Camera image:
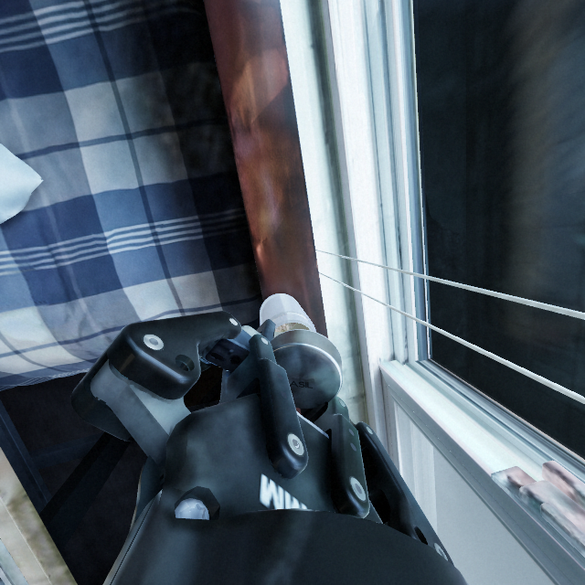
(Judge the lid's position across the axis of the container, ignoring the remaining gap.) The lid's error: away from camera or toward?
Toward the camera.

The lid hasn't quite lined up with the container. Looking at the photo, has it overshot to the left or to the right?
It has overshot to the right.

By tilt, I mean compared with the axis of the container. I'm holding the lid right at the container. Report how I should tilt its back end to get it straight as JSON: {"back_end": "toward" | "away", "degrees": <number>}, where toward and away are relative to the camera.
{"back_end": "toward", "degrees": 8}

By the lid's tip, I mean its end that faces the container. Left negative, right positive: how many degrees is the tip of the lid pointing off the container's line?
19°
